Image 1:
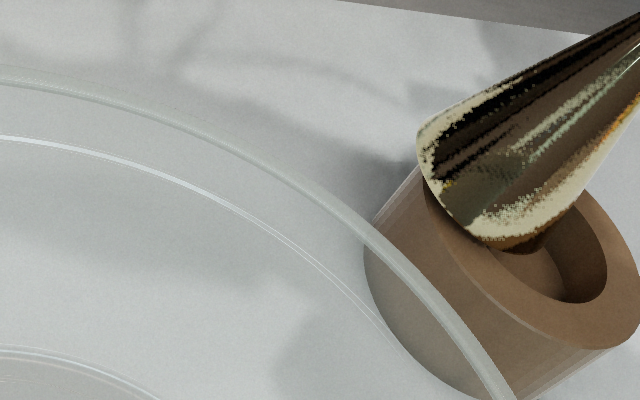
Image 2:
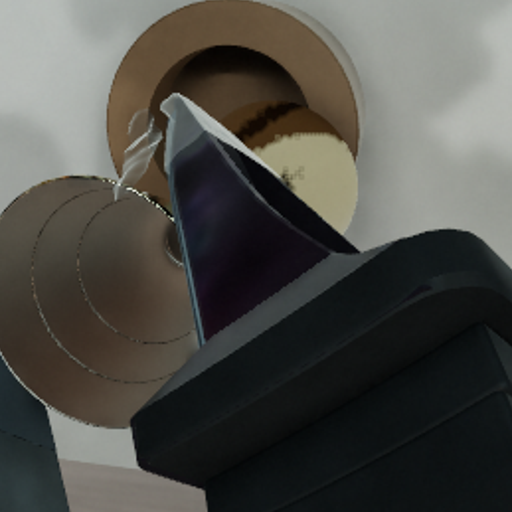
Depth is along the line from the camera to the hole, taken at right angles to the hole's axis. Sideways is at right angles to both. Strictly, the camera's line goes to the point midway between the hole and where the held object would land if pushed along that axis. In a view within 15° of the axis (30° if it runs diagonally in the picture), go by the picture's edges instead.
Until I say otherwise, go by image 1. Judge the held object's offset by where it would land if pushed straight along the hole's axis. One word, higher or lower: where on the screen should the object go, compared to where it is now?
lower
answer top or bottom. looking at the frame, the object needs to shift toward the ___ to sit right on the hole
bottom
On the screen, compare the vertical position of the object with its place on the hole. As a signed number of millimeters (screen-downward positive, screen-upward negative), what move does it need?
+21.4 mm
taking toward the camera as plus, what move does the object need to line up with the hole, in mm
-6.1 mm
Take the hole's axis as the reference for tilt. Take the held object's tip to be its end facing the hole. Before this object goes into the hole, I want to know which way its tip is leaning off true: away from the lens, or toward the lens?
Toward the lens
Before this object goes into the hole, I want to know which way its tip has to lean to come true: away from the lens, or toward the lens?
Away from the lens
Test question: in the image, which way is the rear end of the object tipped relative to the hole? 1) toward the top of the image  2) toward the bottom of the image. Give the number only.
2
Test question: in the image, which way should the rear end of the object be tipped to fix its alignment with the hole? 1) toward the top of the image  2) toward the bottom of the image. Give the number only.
1
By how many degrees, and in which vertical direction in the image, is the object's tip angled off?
5.3° up
